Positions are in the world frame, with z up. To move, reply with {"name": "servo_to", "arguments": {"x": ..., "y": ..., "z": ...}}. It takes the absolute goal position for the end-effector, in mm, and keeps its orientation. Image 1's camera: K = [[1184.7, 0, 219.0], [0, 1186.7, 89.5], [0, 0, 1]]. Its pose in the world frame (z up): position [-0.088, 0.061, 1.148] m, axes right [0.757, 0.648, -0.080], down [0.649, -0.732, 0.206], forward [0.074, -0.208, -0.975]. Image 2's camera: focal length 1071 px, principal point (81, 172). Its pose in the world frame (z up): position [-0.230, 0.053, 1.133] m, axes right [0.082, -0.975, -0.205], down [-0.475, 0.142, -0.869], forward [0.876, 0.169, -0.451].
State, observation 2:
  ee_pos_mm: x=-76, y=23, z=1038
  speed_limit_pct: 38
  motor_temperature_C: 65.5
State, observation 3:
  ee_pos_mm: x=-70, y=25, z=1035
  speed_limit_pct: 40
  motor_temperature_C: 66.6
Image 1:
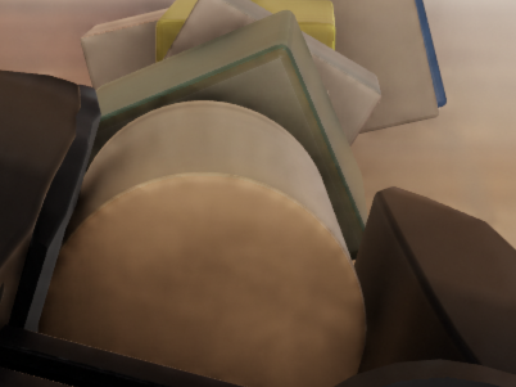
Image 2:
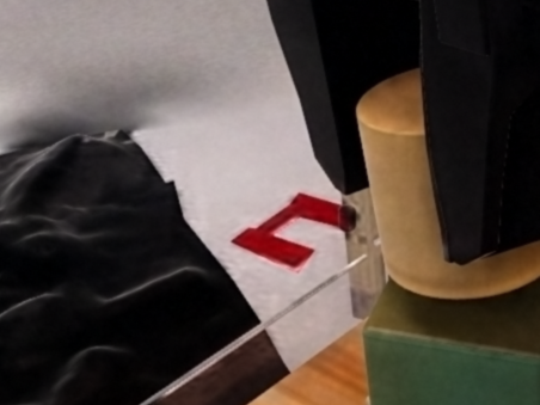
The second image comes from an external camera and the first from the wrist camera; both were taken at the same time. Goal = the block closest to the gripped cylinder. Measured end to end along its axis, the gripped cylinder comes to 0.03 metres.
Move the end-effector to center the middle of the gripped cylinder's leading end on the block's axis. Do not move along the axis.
{"name": "servo_to", "arguments": {"x": -70, "y": 25, "z": 1035}}
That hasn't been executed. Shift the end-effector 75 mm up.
{"name": "servo_to", "arguments": {"x": -70, "y": 25, "z": 1110}}
